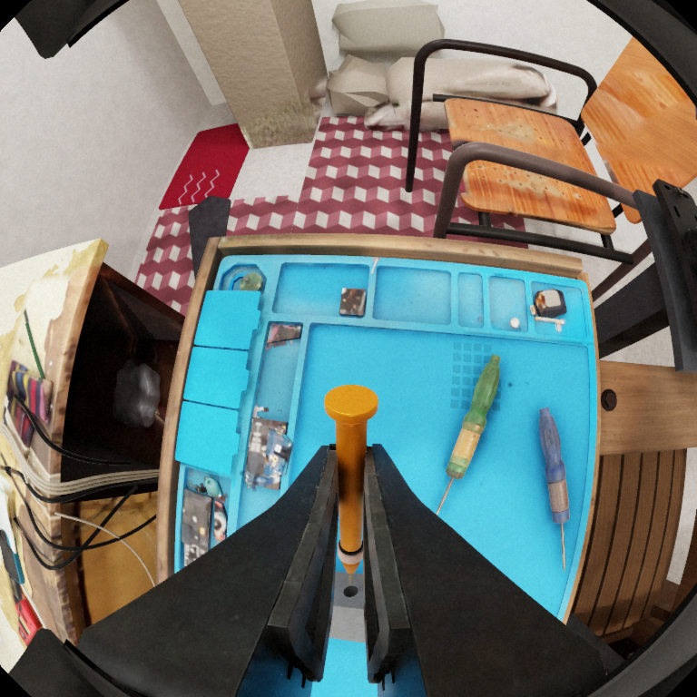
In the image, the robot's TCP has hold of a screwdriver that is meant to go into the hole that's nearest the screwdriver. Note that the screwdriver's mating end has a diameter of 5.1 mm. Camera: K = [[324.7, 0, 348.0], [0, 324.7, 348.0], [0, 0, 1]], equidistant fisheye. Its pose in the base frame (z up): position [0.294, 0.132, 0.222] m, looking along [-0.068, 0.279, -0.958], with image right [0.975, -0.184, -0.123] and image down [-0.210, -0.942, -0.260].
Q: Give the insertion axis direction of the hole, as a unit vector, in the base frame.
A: [0.00, -0.88, -0.47]
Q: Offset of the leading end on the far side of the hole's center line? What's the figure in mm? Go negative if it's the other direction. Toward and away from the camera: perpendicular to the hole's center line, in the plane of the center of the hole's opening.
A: -1
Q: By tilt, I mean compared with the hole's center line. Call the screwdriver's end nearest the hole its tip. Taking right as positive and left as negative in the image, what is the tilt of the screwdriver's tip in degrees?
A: -8°
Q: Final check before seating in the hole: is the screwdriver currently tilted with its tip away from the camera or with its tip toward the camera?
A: It is tilted with its tip 17° away from the camera.
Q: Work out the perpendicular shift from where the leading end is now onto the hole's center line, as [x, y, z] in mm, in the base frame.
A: [-1.6, 0.3, -0.6]
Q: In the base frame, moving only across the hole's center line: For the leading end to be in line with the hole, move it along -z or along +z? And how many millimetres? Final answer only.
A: -z, 1 mm
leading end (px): (350, 584)
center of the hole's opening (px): (350, 591)
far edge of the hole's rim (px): (348, 586)
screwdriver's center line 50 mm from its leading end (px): (351, 534)
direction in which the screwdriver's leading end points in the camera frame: [0.00, 0.90, 0.43]
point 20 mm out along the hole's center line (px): (341, 568)
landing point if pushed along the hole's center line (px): (353, 592)
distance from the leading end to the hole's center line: 2 mm
